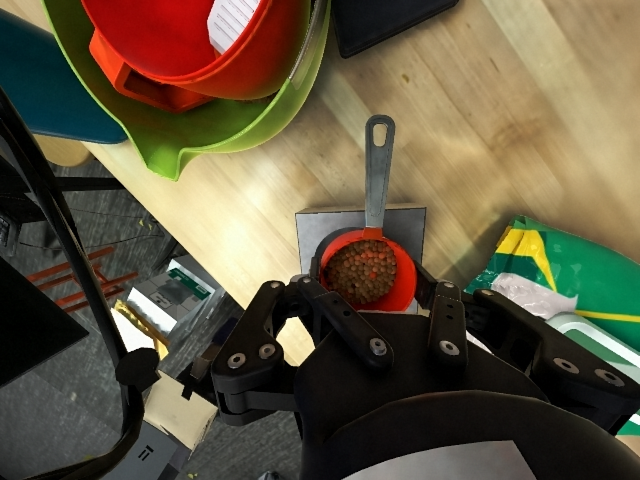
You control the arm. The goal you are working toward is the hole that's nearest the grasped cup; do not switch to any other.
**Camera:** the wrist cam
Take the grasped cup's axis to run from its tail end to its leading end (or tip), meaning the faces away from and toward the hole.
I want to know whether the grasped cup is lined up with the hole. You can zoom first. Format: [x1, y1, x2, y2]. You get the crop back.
[310, 190, 470, 350]
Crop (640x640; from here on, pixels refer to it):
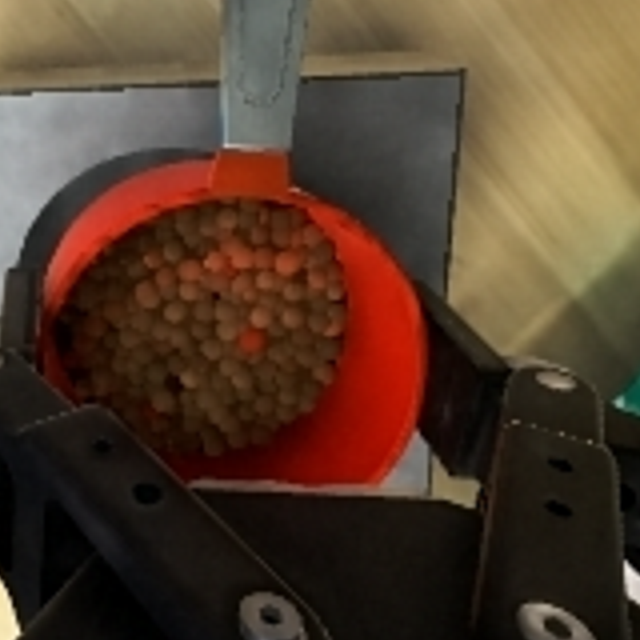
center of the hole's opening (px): [171, 304]
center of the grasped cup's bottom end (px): [197, 314]
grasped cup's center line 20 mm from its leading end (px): [215, 348]
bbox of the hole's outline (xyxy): [15, 148, 341, 443]
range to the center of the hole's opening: 19.0 cm
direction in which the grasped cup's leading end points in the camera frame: [0.01, -0.20, 0.98]
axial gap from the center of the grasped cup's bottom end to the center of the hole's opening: 10.8 mm
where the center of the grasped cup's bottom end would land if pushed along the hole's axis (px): [196, 295]
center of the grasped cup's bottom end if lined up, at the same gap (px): [170, 323]
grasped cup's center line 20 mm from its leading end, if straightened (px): [197, 356]
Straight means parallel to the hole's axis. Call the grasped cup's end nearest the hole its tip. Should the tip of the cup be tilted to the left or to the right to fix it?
The tip should be tilted to the right.
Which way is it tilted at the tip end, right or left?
left
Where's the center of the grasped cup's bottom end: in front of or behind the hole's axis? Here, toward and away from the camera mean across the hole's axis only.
in front
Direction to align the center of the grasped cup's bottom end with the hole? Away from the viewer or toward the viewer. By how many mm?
2.6 mm away
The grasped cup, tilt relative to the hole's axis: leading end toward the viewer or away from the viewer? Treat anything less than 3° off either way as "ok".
away
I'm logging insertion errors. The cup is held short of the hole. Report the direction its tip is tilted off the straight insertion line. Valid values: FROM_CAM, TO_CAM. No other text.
FROM_CAM
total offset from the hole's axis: 6.6 mm
